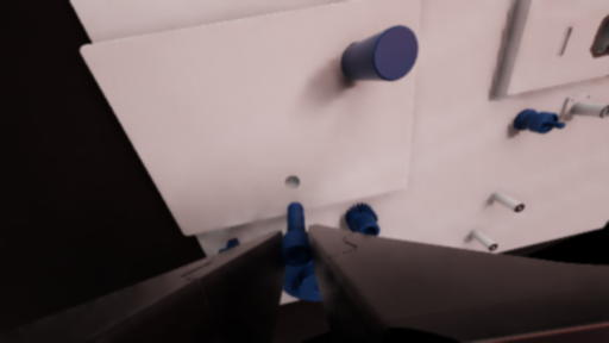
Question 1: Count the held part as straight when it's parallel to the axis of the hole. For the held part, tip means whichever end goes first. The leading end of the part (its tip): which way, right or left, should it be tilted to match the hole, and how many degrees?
Left, 4°
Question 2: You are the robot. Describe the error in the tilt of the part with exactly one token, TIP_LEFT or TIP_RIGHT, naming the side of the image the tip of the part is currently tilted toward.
TIP_RIGHT
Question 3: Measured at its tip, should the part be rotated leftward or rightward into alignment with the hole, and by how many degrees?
Leftward, 4°
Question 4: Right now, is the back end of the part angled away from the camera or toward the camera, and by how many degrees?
Away from the camera, 4 degrees
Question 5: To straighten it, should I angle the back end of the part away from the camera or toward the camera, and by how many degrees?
Toward the camera, 4 degrees
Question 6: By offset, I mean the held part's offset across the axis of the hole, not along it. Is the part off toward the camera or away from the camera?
away from the camera
